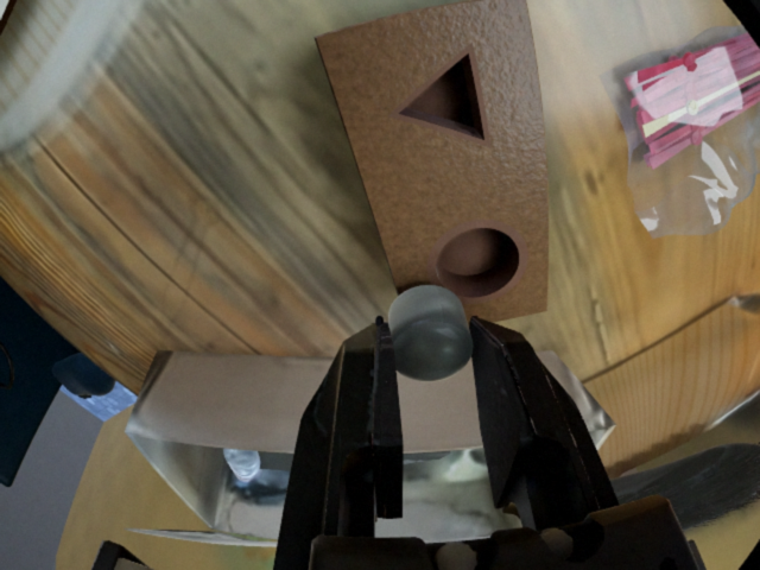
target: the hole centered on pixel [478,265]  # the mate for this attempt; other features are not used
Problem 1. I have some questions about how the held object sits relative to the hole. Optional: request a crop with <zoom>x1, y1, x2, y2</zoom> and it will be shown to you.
<zoom>300, 180, 570, 450</zoom>
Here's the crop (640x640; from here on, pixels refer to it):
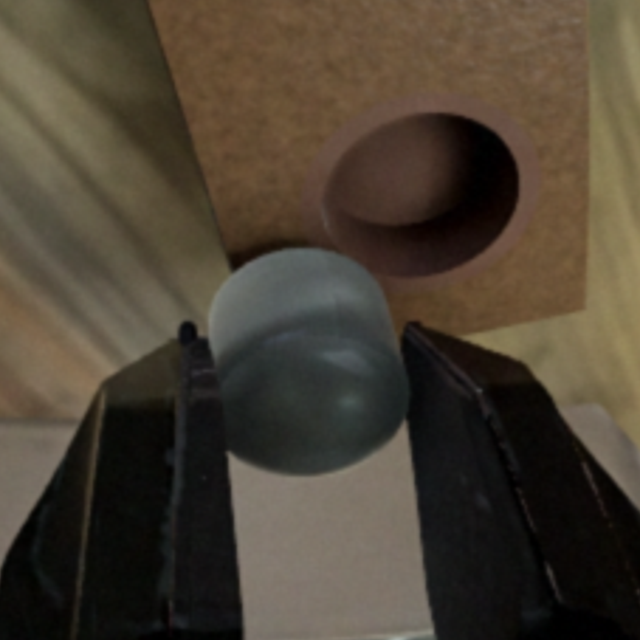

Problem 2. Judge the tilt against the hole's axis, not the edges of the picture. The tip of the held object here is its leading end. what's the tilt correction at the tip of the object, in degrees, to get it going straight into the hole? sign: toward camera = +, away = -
+7°

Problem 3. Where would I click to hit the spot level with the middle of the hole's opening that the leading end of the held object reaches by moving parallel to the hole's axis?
(296, 300)

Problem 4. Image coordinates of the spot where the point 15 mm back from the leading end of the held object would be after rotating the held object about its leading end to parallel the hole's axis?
(308, 416)

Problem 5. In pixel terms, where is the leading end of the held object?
(298, 321)

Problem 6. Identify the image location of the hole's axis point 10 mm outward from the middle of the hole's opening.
(440, 255)

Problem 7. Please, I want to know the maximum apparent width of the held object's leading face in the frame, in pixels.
179 px

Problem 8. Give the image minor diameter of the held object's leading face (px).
143 px

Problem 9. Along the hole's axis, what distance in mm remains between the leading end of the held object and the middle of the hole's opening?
4 mm

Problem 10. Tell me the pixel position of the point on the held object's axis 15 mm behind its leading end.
(309, 404)

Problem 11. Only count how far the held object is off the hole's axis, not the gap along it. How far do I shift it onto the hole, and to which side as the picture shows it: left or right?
17 mm to the right

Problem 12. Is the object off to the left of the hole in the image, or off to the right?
It's off to the left.

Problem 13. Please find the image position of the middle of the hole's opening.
(422, 200)

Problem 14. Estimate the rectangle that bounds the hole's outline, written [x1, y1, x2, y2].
[322, 112, 519, 277]

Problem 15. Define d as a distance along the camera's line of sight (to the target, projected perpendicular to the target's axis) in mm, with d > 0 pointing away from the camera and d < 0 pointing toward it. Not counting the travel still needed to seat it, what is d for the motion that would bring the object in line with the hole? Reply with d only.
-11
